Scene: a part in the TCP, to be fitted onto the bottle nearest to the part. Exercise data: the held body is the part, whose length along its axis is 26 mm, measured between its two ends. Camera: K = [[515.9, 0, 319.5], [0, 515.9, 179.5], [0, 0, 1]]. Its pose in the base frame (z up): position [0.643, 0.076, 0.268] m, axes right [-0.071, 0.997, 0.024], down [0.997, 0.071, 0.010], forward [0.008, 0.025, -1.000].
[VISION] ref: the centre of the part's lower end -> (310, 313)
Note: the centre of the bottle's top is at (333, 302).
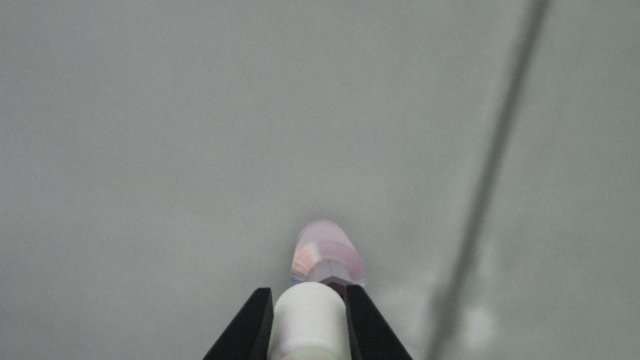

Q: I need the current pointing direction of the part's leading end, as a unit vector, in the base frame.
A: [-0.21, 0.00, -0.98]
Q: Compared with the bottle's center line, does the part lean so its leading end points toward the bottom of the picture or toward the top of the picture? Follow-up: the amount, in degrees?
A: 12.3 degrees up
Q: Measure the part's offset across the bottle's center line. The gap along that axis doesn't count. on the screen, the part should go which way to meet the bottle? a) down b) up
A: b
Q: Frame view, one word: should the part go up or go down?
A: up
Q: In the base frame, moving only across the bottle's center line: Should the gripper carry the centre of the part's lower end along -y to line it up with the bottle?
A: no
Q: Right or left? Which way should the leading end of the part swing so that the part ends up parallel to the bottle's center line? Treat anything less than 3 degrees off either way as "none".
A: none
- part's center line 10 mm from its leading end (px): (310, 335)
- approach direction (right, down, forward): [-0.02, -0.01, 1.00]
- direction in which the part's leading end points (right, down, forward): [-0.01, -0.22, 0.98]
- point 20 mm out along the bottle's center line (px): (338, 326)
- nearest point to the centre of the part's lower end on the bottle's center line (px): (334, 306)
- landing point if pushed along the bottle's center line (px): (310, 308)
